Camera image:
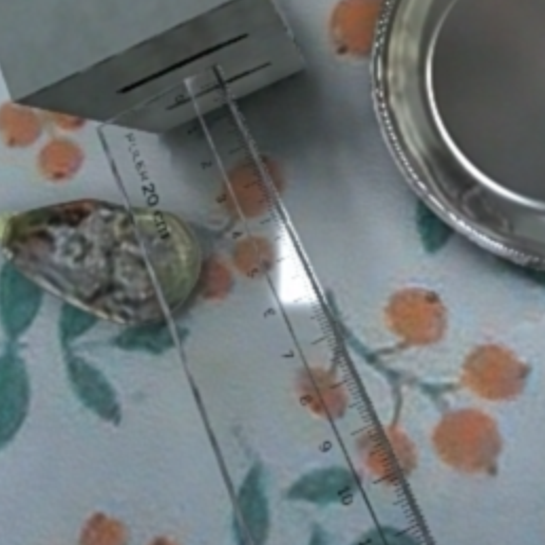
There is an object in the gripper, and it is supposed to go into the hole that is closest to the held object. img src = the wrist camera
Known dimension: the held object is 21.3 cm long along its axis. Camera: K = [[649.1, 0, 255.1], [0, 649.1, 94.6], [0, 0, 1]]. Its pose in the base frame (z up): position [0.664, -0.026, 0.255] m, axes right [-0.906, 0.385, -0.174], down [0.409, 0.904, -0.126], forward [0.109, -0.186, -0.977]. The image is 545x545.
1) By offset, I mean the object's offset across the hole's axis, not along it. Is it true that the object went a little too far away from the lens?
No
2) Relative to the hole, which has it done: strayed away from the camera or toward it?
toward
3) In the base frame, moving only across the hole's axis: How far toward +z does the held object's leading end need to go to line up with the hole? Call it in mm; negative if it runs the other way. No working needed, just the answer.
-7.1
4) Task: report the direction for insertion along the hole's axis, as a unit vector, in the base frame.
[0.00, -1.00, 0.00]
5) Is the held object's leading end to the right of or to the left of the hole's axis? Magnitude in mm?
Left, 9.8 mm
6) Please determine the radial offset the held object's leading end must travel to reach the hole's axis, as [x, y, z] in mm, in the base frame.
[-8.4, 0.0, -7.1]
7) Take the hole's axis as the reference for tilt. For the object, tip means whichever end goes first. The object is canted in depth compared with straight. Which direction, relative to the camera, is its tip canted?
Away from the camera
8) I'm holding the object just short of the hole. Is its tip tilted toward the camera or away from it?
Away from the camera.
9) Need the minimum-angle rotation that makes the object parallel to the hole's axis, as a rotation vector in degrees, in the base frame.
[-11, 0, -4]
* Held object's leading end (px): (155,94)
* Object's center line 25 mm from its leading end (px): (188,175)
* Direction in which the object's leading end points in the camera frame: [-0.40, -0.83, 0.38]
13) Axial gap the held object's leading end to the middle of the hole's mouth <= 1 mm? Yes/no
No
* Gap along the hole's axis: 6.8 mm
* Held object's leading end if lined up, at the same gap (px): (190,85)
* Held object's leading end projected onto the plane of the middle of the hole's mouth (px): (146,72)
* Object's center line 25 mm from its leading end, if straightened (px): (189,179)
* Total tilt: 11.9°
